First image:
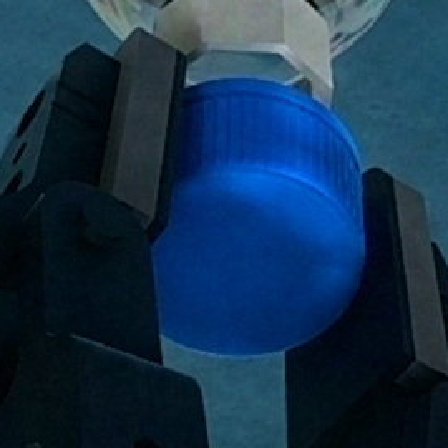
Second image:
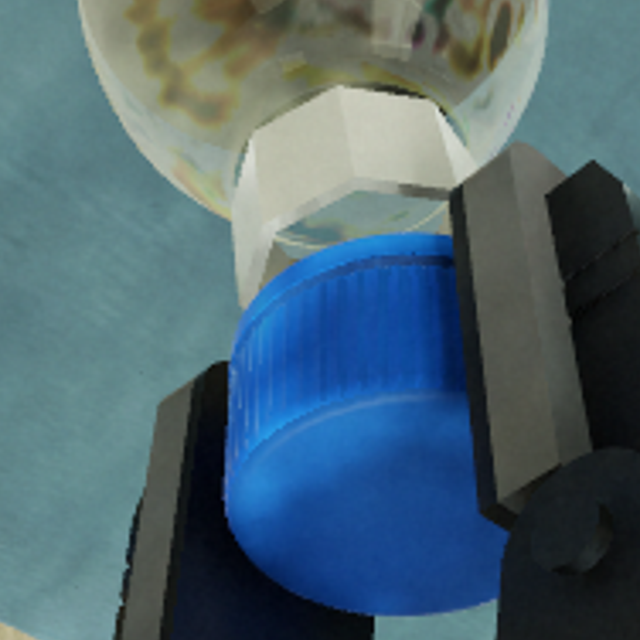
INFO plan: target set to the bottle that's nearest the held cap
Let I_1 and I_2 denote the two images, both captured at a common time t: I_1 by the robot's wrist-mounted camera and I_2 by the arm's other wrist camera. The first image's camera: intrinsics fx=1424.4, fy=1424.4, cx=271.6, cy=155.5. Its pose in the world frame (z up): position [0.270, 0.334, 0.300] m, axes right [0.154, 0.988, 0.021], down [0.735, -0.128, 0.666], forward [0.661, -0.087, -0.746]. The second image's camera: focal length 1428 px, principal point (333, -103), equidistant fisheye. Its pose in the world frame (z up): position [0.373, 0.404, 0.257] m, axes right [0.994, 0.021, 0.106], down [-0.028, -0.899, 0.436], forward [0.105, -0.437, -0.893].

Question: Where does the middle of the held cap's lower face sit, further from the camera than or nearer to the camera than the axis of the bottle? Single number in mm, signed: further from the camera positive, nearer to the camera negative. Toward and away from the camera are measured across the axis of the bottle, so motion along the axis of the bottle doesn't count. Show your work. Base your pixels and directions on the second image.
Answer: The second image: leading end at (405, 363), bottle at (372, 281)
The first image: leading end at (240, 178), bottle at (239, 113)
Let g be the gap along the axis, d the offset away from the second image's camera, and s the offset to the right in the second image
s ≈ 1.5 mm
In the second image it looks 7.8 mm out along the axis: 0.67 g + 0.74 d - 0.01 s = 7.8
In the first image it looks 0.0 mm across the axis (right is positive): -0.94 d + 0.35 s = 0.0
Solving: g = 11.0 mm, d = 0.6 mm
Final answer: 0.6
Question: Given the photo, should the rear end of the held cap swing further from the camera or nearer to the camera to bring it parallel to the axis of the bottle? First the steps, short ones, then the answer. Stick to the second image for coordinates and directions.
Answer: If it were straight, the held cap would be seen about 46° from end-on
It's seen about 44° from end-on
Its rear end leans 46 - 44 = 2° nearer to the camera, so its leading end points further from the camera
Final answer: Further
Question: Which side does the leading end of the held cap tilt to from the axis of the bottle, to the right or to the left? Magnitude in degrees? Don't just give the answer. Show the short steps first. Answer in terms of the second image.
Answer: Leading end at (405, 363)
10 mm back along its center line: (409, 446)
If it were straight, that would be at (422, 446)
The difference has a component of 13.4 px to the left
At about 12.12 px/mm, that's 13.4 / 12.12 = 1.1 mm
Its rear end leans asin(1.1 / 10) = 6° that way, so its leading end points to the right
Final answer: Right, 6°
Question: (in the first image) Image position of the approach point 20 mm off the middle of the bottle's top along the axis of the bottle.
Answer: (240, 219)
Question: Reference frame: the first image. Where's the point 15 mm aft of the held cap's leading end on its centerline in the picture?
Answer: (238, 253)
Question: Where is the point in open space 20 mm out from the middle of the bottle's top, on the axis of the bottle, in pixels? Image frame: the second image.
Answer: (402, 436)
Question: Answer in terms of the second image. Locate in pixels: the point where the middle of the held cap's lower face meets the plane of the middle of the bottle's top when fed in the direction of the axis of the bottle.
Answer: (388, 282)
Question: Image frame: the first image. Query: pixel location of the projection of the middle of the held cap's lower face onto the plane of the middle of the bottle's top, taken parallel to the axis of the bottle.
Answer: (239, 122)
